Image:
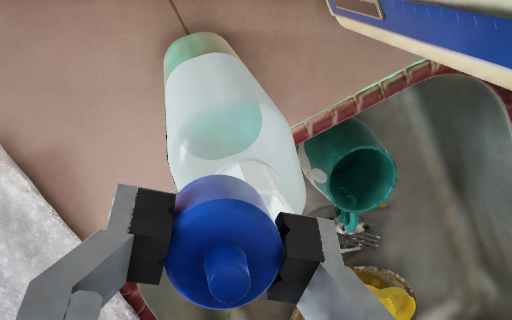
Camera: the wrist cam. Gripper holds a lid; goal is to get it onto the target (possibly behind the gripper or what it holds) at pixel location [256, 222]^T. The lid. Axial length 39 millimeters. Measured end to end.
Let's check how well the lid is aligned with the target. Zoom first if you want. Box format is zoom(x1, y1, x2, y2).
zoom(80, 20, 380, 320)
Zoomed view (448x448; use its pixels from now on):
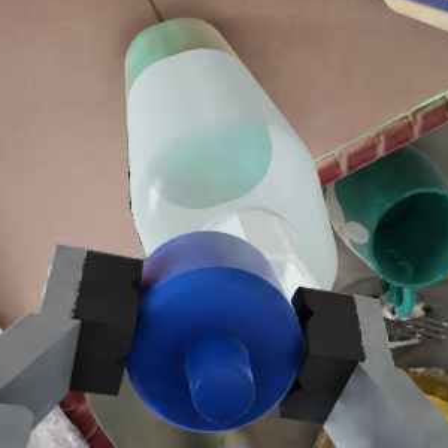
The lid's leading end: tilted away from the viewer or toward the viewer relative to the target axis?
away
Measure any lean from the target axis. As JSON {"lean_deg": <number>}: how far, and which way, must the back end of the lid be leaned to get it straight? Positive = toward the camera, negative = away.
{"lean_deg": -9}
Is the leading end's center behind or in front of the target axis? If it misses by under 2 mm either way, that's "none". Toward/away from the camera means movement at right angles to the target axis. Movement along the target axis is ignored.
in front
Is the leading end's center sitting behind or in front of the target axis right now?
in front
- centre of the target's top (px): [263, 302]
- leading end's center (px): [205, 302]
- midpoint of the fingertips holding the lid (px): [213, 291]
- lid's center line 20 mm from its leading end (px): [213, 344]
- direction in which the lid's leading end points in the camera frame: [-0.14, -0.23, 0.96]
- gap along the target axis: 5.5 mm
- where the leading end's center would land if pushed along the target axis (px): [202, 288]
